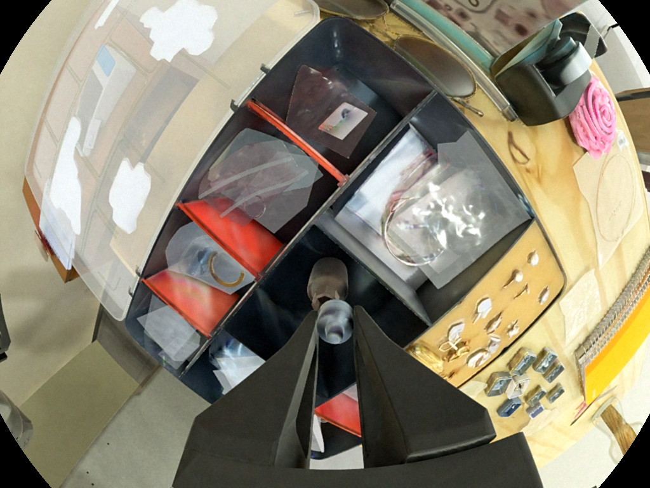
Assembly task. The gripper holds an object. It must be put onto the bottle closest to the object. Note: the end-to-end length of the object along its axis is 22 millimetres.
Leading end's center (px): (336, 316)
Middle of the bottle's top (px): (324, 305)
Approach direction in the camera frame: [0.09, -0.28, 0.96]
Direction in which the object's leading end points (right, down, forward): [0.06, -0.09, 0.99]
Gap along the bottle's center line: 6 mm
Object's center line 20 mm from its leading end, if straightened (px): (333, 344)
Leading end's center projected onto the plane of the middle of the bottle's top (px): (336, 309)

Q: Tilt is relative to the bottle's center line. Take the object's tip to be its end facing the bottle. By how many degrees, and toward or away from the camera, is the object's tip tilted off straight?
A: 11 degrees, away from the camera.

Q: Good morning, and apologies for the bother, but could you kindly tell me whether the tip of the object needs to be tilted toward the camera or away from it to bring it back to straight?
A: Toward

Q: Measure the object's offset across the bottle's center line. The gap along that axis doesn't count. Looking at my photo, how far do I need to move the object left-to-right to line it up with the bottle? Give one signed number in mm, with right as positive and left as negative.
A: -6 mm

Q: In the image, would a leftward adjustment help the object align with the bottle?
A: Yes

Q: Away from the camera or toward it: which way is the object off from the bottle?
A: away

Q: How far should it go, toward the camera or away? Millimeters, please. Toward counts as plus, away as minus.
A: +2 mm

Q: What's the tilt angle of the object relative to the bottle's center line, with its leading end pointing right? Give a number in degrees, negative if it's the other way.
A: 0

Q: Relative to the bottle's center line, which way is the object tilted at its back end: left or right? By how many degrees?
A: 0 degrees
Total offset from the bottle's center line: 6 mm
